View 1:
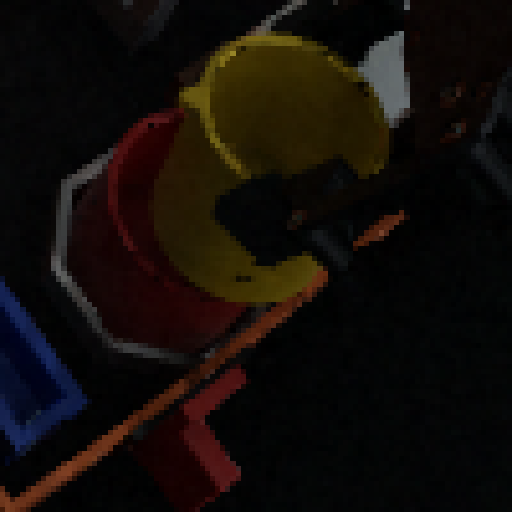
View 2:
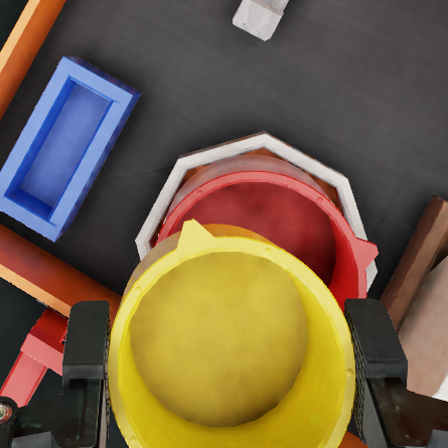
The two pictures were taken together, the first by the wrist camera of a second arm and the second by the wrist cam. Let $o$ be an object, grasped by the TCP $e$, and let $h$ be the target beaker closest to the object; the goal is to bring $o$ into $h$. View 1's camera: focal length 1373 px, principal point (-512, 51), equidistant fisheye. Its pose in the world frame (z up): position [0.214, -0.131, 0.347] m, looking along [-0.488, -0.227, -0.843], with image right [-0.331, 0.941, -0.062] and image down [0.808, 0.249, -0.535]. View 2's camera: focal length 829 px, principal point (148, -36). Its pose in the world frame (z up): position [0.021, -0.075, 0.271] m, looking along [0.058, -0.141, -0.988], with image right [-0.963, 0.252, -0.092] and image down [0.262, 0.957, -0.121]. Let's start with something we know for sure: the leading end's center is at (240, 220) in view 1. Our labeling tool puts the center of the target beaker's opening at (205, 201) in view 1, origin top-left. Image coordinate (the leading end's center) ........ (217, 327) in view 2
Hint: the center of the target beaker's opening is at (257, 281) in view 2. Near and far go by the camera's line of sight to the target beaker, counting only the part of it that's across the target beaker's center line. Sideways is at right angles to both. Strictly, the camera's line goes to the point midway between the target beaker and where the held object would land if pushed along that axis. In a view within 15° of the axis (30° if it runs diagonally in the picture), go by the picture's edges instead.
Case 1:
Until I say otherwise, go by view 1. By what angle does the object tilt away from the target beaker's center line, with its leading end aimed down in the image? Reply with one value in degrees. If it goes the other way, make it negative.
8
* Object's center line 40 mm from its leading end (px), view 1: (292, 123)
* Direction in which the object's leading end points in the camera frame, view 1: [0.12, 0.64, 0.76]
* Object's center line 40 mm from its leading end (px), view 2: (230, 364)
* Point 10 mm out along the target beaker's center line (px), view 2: (258, 291)
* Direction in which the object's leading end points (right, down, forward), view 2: [0.02, 0.25, 0.97]
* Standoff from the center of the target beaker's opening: 14.7 mm
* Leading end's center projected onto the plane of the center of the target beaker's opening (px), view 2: (217, 309)
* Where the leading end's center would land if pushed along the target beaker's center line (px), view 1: (217, 245)
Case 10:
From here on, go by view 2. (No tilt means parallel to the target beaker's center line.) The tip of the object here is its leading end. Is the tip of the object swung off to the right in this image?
No.
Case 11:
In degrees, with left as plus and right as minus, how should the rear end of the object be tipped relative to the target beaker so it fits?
+4°
